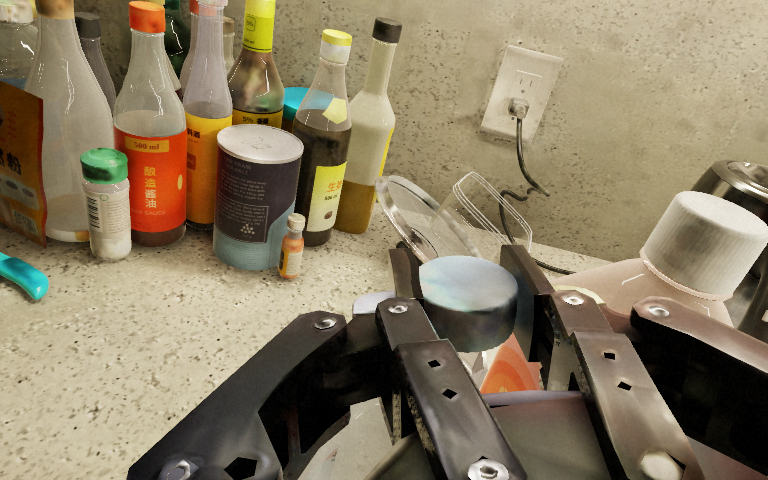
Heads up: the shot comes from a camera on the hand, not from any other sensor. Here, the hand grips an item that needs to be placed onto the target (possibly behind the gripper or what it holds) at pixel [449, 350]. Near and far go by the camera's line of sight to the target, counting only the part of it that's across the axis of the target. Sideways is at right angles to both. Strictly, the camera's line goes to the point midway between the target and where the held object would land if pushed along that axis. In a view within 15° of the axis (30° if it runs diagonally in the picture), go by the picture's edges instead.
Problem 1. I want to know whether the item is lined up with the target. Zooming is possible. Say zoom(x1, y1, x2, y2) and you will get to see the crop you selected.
zoom(370, 220, 550, 400)
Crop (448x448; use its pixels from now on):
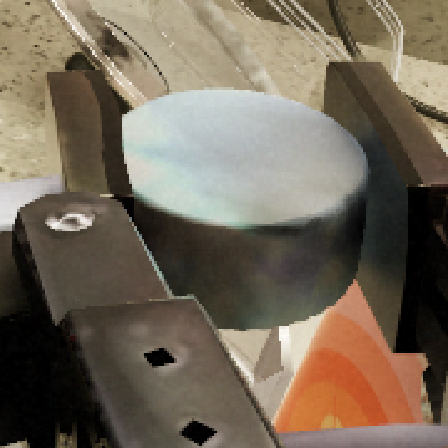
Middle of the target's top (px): (198,324)
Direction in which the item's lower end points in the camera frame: [0.00, 0.88, 0.47]
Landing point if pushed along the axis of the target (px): (196,322)
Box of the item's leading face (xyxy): [97, 175, 358, 333]
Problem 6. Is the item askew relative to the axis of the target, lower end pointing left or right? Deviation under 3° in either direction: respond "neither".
Right
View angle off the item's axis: 54°
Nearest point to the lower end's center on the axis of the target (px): (228,249)
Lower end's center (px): (226,247)
